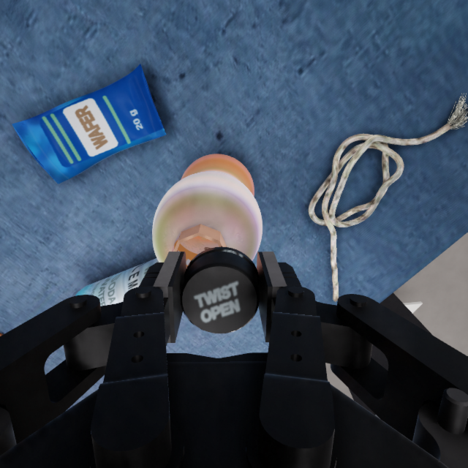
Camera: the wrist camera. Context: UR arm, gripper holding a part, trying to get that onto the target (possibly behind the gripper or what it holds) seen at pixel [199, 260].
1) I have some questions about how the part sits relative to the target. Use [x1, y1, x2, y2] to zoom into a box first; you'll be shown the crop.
[130, 180, 310, 360]
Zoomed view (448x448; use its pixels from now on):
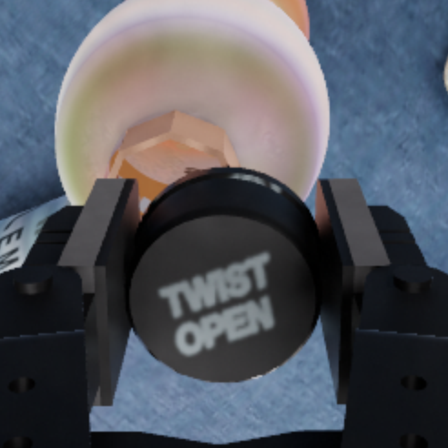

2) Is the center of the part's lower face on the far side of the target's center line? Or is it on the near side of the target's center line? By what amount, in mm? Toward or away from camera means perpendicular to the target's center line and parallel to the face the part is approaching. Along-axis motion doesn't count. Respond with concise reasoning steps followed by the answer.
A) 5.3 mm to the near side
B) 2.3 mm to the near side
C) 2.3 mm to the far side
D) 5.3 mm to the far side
Leading end at (227, 255), target at (171, 199)
Gap along the axis ≈ 16.2 mm
Pushed straight on, it lands at (229, 217)
Its miss has a component of 11.0 px to the far side
Scale that way ≈ 4.82 px/mm
Offset = 11.0 / 4.82 = 2.3 mm
=> C

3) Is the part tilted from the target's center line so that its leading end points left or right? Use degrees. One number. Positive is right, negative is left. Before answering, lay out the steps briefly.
Leading end at (227, 255)
10 mm back along its center line: (226, 281)
If it were straight, that would be at (226, 282)
The difference has a component of 0.1 px left
At about 6.11 px/mm, that's 0.1 / 6.11 = 0.0 mm
Its back end leans asin(0.0 / 10) = 0° that way
=> 0

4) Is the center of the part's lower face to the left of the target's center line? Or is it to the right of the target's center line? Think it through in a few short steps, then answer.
Leading end at (227, 255), target at (171, 199)
Gap along the axis ≈ 16.2 mm
Pushed straight on, it lands at (229, 217)
Its miss has a component of 59.1 px right
Scale that way ≈ 5.24 px/mm
Offset = 59.1 / 5.24 = 11.3 mm
=> Right

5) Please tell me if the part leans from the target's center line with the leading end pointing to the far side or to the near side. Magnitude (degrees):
Far side, 1 deg
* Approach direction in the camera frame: [-0.01, -0.32, 0.95]
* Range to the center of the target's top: 16.9 cm
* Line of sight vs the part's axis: 25 deg
